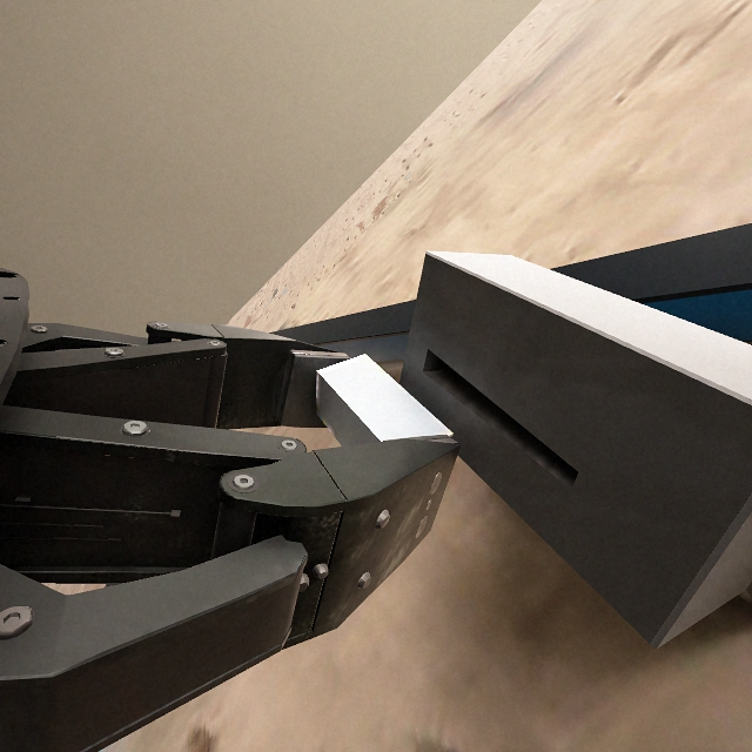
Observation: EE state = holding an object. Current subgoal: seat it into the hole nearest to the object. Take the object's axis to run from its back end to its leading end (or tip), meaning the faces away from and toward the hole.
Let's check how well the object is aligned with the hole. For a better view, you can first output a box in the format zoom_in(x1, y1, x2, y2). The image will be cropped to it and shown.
zoom_in(300, 280, 660, 640)
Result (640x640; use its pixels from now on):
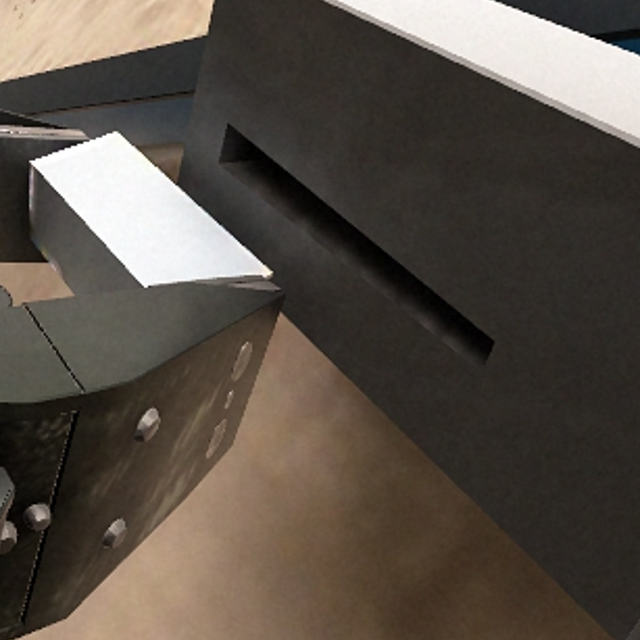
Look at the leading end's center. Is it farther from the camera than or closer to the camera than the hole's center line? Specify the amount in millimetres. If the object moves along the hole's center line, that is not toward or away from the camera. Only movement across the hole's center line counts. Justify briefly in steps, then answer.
Leading end at [185, 195], hole at [332, 225]
Gap along the axis ≈ 3.0 mm
Pushed straight in, it lands at [200, 193]
Its miss has a component of 124.1 px farther from the camera
Scale that way ≈ 4.03 px/mm
Offset = 124.1 / 4.03 = 30.8 mm
=> 30.8 mm farther
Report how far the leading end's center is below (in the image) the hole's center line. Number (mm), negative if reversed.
-7.6
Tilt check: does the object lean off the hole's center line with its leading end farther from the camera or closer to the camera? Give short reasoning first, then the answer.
If it were straight, the object would be seen about 58° from end-on
It's seen about 61° from end-on
Its back end leans 61 - 58 = 3° farther from the camera, so its leading end points closer to the camera
=> closer
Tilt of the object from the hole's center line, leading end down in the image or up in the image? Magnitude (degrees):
9° up
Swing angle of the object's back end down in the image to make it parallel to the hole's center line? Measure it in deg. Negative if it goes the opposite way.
-9
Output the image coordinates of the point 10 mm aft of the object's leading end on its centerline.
[133, 211]
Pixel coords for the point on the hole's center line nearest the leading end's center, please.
[315, 228]
